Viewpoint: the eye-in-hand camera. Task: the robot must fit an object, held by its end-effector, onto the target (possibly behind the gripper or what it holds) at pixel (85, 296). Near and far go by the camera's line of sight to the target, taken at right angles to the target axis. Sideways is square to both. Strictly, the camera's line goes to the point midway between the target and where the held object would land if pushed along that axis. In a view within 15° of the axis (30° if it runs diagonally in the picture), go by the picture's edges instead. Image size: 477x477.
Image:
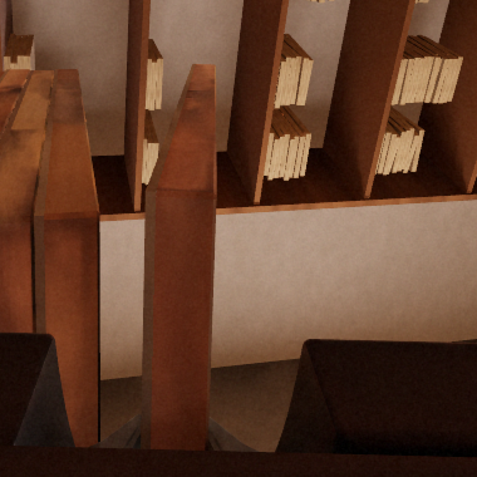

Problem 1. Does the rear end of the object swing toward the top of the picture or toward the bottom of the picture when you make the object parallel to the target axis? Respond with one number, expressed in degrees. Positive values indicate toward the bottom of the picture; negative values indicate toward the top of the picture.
-7.5
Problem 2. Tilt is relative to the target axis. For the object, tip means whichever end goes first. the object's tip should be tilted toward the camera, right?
yes
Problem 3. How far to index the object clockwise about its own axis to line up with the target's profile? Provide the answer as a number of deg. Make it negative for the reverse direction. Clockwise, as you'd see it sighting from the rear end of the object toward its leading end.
-0.9
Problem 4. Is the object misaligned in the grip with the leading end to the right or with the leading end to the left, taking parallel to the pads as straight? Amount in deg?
left, 86.4°
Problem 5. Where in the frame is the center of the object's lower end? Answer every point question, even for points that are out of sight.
[175, 292]
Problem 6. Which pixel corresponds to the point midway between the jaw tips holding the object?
[169, 431]
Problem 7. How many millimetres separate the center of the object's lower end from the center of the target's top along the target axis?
35.3 mm
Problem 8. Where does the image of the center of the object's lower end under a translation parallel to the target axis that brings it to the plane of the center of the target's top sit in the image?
[86, 300]
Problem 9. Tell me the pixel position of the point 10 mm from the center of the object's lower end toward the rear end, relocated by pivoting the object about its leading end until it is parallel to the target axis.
[200, 290]
